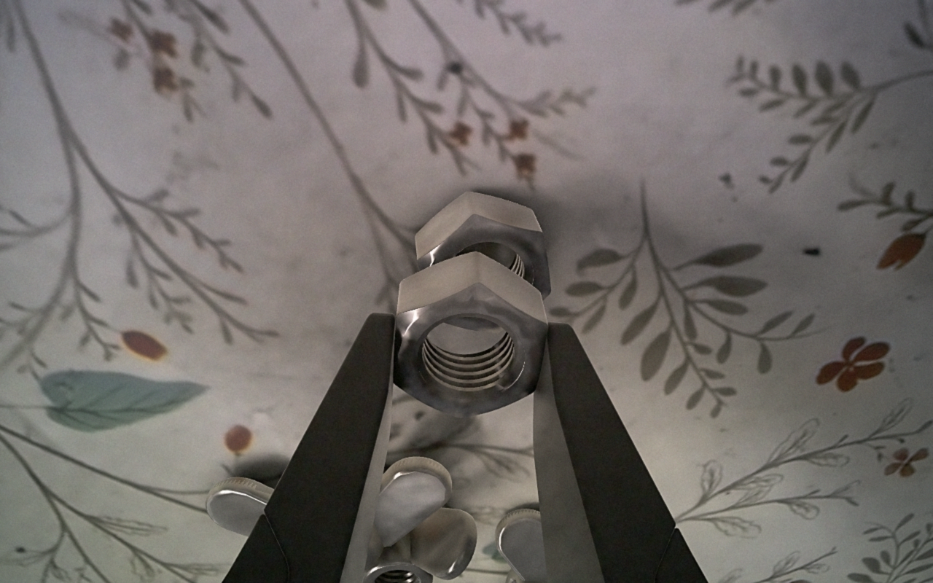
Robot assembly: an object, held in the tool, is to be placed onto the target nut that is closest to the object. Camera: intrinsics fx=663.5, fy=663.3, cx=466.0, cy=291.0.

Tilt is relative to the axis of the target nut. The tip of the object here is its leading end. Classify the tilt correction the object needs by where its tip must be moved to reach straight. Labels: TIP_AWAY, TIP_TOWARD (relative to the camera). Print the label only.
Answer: TIP_TOWARD
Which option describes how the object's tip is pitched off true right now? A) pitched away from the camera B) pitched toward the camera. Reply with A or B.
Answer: A
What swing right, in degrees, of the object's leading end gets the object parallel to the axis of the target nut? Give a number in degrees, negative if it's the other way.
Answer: -4
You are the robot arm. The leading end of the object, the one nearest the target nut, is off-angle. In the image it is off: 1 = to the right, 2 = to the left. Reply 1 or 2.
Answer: 1
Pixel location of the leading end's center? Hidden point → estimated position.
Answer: (466, 315)
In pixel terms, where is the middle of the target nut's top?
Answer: (486, 280)
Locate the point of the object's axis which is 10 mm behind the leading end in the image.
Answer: (468, 351)
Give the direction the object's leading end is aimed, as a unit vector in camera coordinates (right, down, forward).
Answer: [-0.03, -0.53, 0.85]
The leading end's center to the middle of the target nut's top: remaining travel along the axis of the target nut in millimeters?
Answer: 10.1 mm
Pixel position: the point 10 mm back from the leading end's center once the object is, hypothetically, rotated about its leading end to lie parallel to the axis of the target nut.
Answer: (473, 352)
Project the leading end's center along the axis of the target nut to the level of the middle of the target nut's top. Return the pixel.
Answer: (460, 284)
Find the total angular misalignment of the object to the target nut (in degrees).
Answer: 5°
